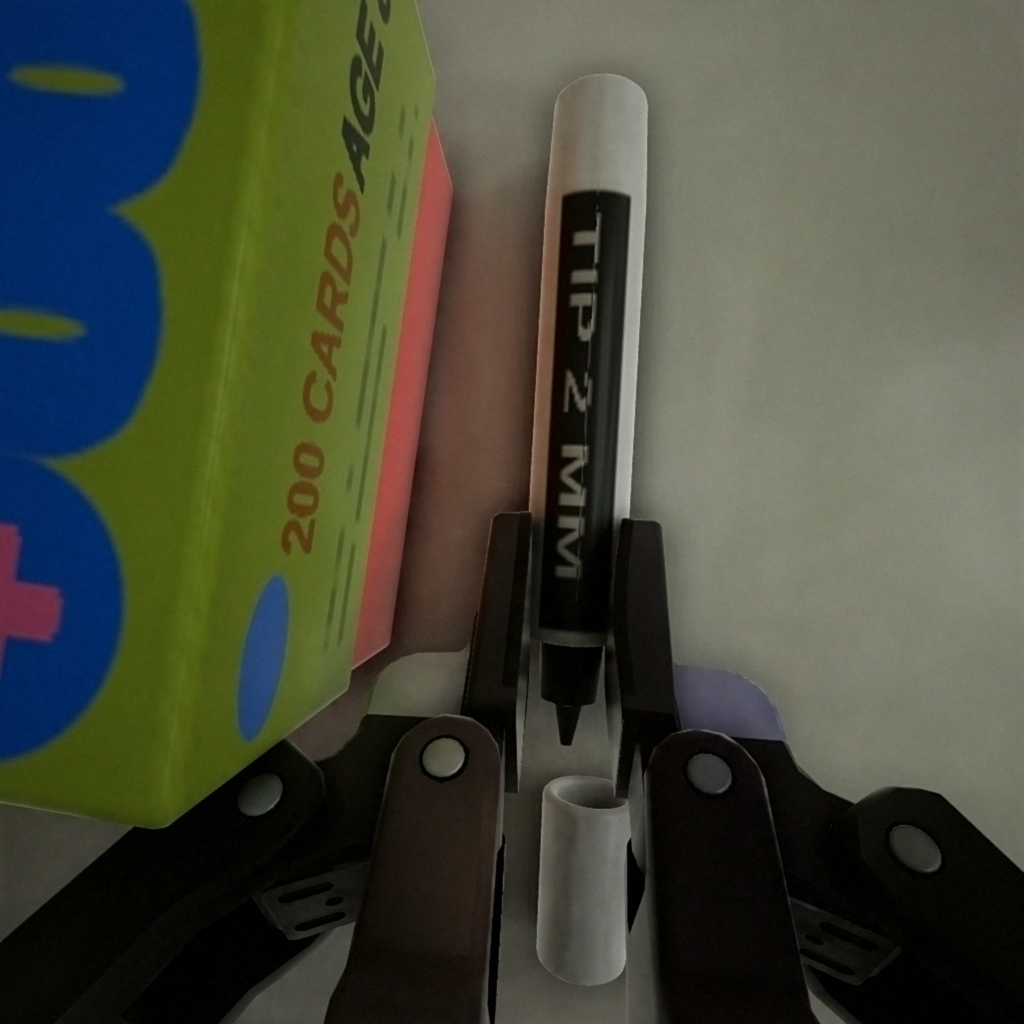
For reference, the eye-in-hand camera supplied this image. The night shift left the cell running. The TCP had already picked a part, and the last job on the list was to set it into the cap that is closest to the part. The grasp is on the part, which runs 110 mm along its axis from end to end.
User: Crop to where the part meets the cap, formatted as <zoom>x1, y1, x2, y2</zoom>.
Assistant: <zoom>370, 560, 710, 900</zoom>
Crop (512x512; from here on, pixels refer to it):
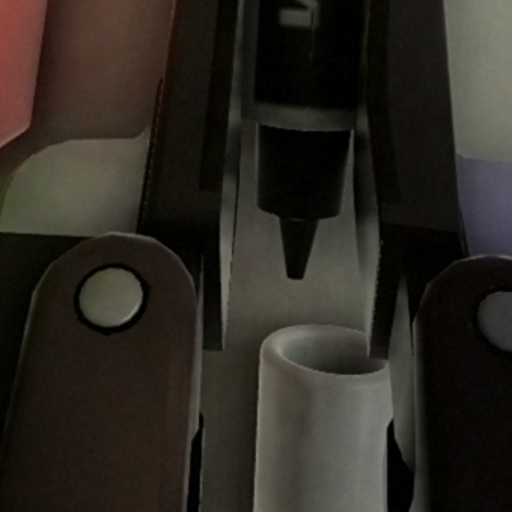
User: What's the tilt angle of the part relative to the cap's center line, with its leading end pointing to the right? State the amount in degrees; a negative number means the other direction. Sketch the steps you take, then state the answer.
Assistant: Leading end at (295, 276)
20 mm back along its center line: (304, 100)
If it were straight, that would be at (307, 99)
The difference has a component of 2.4 px to the left
At about 8.85 px/mm, that's 2.4 / 8.85 = 0.3 mm
Its rear end leans asin(0.3 / 20) = 1° that way, so its leading end points to the right
Final answer: +1
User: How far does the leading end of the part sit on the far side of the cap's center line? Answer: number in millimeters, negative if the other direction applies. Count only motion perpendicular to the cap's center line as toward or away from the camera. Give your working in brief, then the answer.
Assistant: Leading end at (295, 276), cap at (333, 349)
Gap along the axis ≈ 8.2 mm
Pushed straight in, it lands at (290, 349)
Its miss has a component of 5.6 px nearer to the camera
Scale that way ≈ 3.4 px/mm
Offset = 5.6 / 3.4 = 1.6 mm
Final answer: -1.6
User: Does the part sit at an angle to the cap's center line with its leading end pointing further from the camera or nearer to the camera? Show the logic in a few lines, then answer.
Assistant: If it were straight, the part would be seen about 73° from end-on
It's seen about 71° from end-on
Its rear end leans 73 - 71 = 2° nearer to the camera, so its leading end points further from the camera
Final answer: Further
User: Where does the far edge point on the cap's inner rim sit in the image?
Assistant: (333, 329)
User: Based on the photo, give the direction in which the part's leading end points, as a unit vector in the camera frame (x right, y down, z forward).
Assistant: [-0.05, 1.00, 0.00]
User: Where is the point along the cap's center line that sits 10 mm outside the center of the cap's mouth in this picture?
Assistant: (339, 261)
